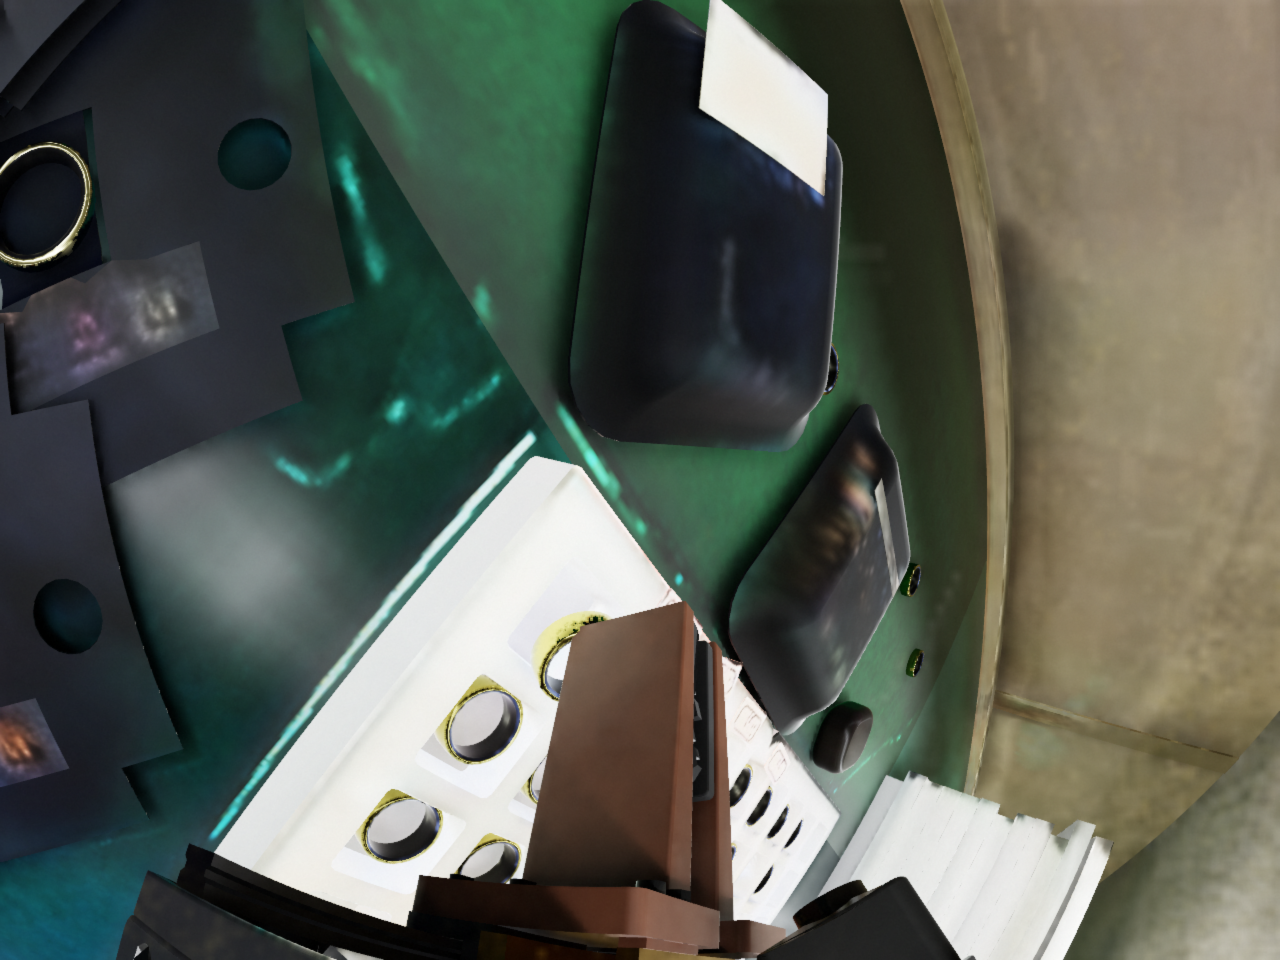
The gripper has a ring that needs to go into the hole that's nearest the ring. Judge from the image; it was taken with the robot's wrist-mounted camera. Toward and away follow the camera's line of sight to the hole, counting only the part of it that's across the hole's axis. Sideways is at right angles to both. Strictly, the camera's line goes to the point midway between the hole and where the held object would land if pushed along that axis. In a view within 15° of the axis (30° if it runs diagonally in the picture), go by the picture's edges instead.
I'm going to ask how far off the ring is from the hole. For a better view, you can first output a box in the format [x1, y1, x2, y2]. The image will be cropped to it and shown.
[380, 490, 680, 790]
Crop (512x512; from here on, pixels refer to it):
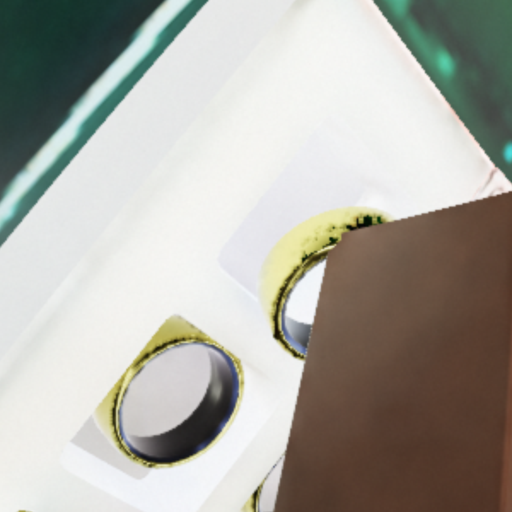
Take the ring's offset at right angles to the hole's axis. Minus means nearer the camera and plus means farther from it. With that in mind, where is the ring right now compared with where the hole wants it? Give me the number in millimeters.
-2.7 mm
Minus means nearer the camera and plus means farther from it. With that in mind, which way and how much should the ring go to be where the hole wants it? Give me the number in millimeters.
+2.7 mm
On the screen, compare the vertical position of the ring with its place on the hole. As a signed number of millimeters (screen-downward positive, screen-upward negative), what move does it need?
-3.8 mm
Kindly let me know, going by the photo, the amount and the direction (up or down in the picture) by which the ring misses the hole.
Down, 3.8 mm
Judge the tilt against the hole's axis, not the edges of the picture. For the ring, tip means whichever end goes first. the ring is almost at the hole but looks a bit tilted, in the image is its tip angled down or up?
its tip is angled up.
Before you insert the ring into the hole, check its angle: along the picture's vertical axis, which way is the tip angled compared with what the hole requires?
Up
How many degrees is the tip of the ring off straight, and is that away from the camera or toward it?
5.3°, away from the camera
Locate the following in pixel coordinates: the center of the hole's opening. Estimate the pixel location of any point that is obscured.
(324,235)
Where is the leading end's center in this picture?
(335,271)
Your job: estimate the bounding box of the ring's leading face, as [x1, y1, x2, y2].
[254, 203, 412, 334]
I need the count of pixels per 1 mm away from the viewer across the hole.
4.9
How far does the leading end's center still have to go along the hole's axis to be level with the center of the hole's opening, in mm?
8.2 mm
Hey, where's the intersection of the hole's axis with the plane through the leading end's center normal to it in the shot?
(360,255)
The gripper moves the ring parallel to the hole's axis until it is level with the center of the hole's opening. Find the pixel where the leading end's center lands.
(300,251)
